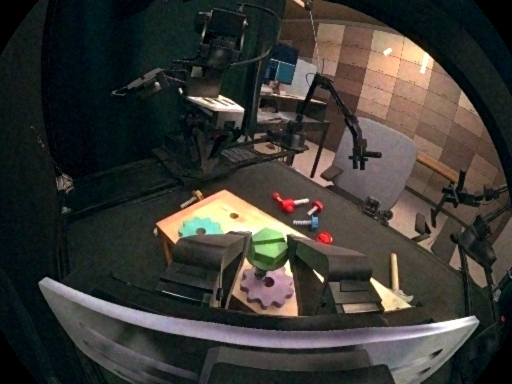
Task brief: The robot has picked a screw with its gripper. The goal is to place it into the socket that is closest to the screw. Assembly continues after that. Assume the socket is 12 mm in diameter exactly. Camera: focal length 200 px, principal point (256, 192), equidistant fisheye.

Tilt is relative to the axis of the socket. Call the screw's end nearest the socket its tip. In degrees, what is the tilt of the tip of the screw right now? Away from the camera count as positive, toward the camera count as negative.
+10°
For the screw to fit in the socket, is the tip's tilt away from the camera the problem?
Yes
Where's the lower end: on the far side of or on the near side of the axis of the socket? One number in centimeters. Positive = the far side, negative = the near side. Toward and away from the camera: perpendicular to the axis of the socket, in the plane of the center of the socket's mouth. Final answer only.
0.14
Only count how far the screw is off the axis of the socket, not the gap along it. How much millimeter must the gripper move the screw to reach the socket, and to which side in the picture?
9.9 mm to the right
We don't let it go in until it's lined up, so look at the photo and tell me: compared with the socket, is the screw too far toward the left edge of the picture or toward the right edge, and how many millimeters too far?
Toward the left edge, 9.9 mm
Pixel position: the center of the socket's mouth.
(268, 281)
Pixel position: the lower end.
(259, 275)
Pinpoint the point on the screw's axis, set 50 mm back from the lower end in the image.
(267, 247)
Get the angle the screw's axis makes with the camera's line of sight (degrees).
26°
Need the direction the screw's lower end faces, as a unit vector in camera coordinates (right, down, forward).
[-0.10, 0.75, 0.66]
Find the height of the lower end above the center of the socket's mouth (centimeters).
0.36 cm
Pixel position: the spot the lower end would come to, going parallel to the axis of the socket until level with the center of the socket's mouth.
(258, 277)
